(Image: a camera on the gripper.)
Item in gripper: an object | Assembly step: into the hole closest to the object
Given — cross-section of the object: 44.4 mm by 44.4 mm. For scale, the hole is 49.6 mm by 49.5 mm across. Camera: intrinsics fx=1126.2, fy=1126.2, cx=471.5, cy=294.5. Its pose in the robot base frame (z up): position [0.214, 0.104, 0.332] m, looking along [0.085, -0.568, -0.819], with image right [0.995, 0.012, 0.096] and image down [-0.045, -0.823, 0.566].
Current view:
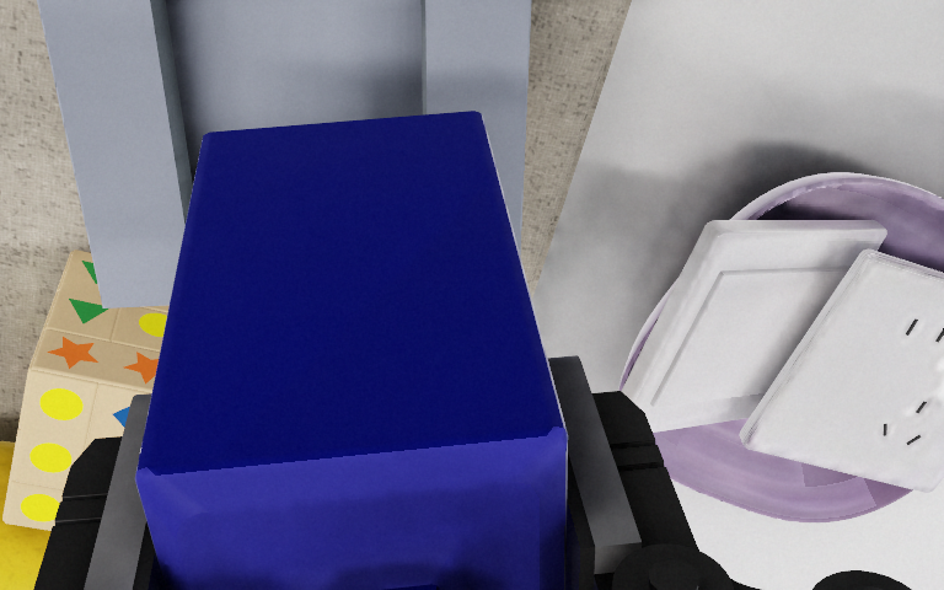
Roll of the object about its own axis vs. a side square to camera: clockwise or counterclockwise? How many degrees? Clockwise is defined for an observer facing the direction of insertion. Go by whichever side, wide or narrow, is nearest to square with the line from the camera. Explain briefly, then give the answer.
Across its leading end, its midline runs from [223, 250] to [486, 226]
Square to the camera, that would run from [222, 243] to [486, 233]
So it's rolled about 3° counterclockwise
=> Counterclockwise, 3°
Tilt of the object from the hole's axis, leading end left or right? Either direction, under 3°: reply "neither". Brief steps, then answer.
Leading end at [356, 238]
50 mm back along its center line: [364, 435]
If it were straight, that would be at [360, 436]
The difference has a component of 4.2 px right
At about 7.58 px/mm, that's 4.2 / 7.58 = 0.6 mm
Its rear end leans asin(0.6 / 50) = 1° that way, so its leading end points left
=> neither
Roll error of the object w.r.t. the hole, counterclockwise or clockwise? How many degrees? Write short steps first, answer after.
Across its leading end, its midline runs from [223, 250] to [486, 226]
Matched to the hole, that would run from [222, 244] to [486, 232]
So it's rolled about 3° counterclockwise
=> Counterclockwise, 3°
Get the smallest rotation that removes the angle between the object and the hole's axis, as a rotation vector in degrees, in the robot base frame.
[0, -1, 0]
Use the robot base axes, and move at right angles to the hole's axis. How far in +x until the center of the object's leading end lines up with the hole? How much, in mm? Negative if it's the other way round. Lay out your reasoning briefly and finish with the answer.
Move right ≈ -10.8 mm, along [1.00, -0.08, 0.00]
Move away from the camera ≈ -5.8 mm, along [-0.08, -1.00, 0.00]
x: -10.8 × 1.0 + -5.8 × -0.08 = -10.3 mm
=> -10.3
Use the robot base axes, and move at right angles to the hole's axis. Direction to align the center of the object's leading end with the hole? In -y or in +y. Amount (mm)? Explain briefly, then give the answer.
Move right ≈ -10.8 mm, along [1.00, -0.08, 0.00]
Move away from the camera ≈ -5.8 mm, along [-0.08, -1.00, 0.00]
y: -10.8 × -0.08 + -5.8 × -1.0 = 6.7 mm
=> +y, 6.7 mm
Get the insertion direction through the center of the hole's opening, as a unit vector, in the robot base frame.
[0.00, 0.00, -1.00]
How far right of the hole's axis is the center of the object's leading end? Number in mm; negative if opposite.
10.8
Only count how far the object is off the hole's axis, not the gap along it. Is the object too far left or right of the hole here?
right
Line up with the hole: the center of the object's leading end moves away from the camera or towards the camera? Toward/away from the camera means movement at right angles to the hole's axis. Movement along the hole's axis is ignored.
Towards
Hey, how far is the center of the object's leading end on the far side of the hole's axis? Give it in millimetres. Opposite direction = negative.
5.8
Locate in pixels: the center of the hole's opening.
[298, 110]
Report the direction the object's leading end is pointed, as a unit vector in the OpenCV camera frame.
[-0.11, -0.56, 0.82]
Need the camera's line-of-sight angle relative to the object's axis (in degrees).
31°
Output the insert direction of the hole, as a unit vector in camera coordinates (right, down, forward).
[-0.10, -0.57, 0.82]
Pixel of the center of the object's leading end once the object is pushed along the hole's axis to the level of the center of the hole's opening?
[354, 140]
